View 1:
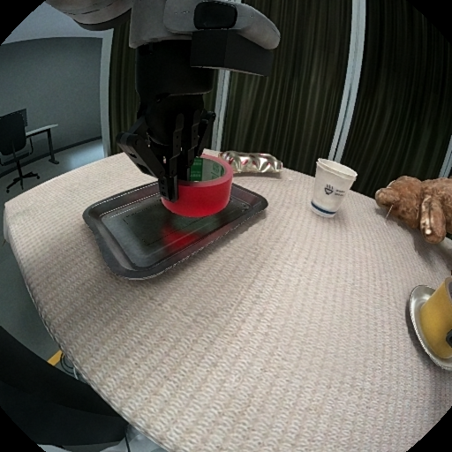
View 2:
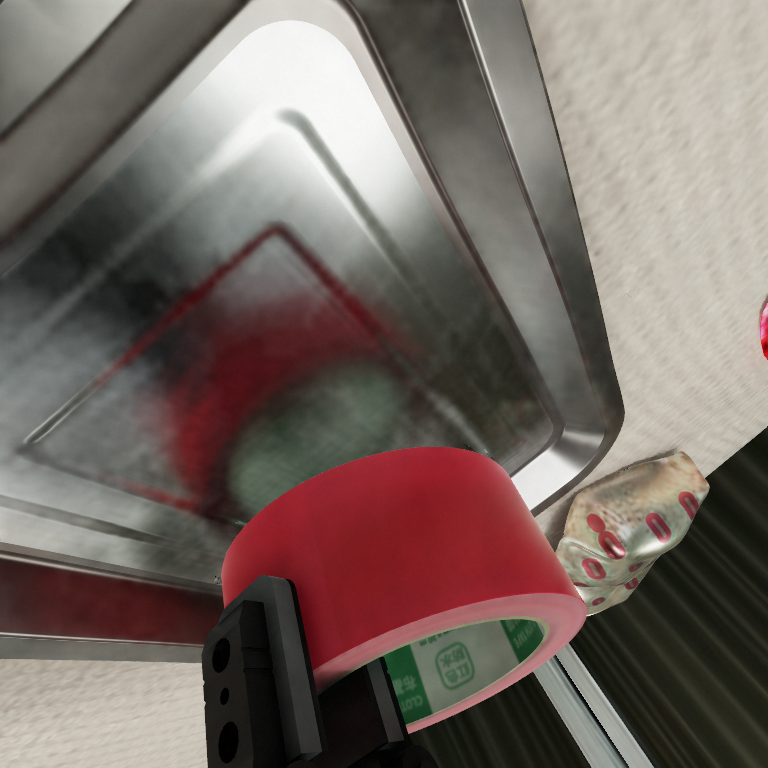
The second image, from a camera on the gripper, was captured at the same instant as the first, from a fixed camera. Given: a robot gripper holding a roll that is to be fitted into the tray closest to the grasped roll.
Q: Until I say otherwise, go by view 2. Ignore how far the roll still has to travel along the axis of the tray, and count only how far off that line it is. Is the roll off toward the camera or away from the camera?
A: away from the camera
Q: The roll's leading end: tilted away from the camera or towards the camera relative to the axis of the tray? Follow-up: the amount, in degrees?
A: Away, 4°
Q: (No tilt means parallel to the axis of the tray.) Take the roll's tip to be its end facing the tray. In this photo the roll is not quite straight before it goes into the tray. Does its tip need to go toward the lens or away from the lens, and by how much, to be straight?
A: Toward the lens, 4°
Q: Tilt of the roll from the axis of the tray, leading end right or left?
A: Right
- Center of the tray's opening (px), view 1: [177, 203]
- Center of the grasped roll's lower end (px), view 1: [195, 194]
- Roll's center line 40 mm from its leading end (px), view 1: [196, 170]
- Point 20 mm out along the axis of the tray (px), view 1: [176, 191]
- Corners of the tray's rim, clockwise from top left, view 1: [85, 209], [198, 171], [267, 201], [133, 278]
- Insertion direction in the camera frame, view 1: [-0.10, 0.82, 0.57]
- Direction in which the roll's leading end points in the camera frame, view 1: [-0.12, 0.72, 0.69]
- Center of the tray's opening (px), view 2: [346, 483]
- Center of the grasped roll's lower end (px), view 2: [378, 547]
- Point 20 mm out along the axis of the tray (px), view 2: [374, 537]
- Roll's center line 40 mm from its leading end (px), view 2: [419, 671]
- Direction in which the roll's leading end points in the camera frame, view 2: [-0.30, -0.66, 0.69]
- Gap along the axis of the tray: 10.7 mm
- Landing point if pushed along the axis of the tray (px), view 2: [364, 522]
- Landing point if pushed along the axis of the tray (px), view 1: [195, 200]
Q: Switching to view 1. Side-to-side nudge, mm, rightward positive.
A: -26.6 mm
